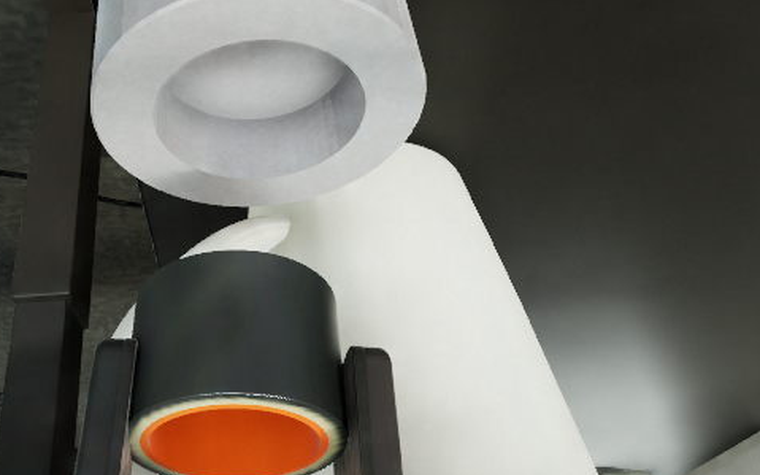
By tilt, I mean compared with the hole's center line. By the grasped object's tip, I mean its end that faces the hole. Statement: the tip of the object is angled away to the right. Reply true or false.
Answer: true
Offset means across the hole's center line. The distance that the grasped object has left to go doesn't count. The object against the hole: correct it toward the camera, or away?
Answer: toward the camera
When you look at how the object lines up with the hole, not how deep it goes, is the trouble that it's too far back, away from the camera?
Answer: Yes
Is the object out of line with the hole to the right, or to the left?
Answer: left
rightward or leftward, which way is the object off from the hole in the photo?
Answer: leftward
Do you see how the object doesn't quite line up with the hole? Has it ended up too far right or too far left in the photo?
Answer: It's ended up too far left.
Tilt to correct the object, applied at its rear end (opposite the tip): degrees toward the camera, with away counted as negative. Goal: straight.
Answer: -7.1°
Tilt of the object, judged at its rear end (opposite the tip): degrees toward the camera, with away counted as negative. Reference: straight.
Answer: 7.1°
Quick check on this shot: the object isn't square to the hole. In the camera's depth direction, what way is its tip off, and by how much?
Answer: Away from the camera, 7.1°
